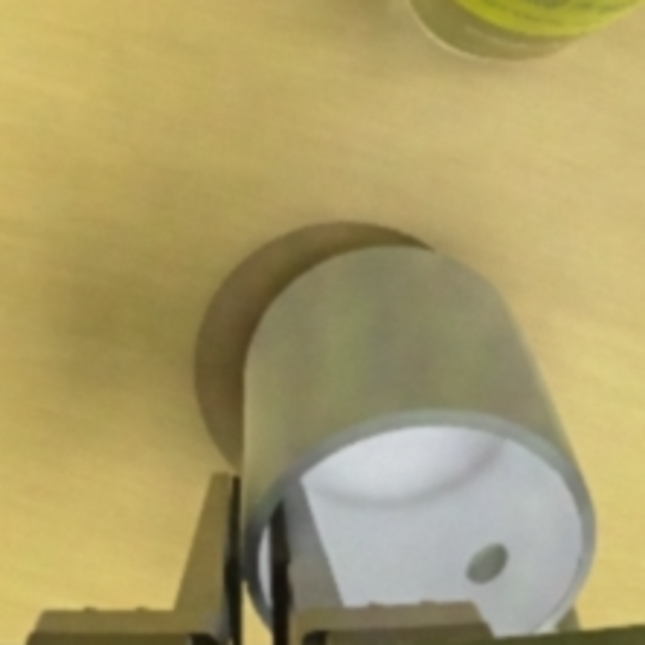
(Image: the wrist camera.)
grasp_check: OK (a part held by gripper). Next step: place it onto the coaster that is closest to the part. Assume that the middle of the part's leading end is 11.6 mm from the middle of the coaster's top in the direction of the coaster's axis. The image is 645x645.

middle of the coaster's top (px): (345, 377)
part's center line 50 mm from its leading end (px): (405, 470)
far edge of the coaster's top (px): (351, 518)
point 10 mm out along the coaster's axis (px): (345, 386)
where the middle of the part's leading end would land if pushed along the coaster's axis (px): (387, 371)
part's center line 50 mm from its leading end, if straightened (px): (395, 435)
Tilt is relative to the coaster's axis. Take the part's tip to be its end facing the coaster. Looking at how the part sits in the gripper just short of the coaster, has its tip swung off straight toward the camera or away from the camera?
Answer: Its tip has swung 11° toward the camera.
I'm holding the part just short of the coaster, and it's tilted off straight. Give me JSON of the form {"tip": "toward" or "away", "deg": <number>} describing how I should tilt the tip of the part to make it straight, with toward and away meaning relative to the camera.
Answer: {"tip": "away", "deg": 11}
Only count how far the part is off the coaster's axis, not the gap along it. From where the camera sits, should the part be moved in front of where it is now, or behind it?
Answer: behind
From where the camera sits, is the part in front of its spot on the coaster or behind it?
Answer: in front
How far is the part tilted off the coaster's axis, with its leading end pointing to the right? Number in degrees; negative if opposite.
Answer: -3
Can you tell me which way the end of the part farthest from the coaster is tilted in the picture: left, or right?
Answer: Right
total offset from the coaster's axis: 0.0137 m
